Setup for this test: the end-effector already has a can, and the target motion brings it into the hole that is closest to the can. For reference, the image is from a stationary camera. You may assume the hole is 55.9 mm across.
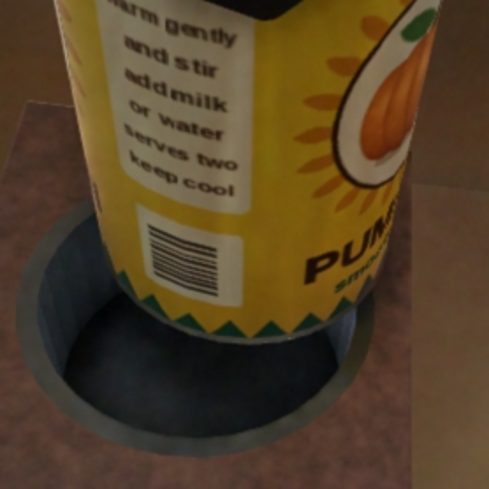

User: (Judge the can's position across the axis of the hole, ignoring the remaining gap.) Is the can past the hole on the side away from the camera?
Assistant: Yes
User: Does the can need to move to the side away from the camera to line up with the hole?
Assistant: No
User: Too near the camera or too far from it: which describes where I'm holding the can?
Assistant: Too far from it.
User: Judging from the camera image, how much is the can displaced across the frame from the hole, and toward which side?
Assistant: 8.3 mm toward the right
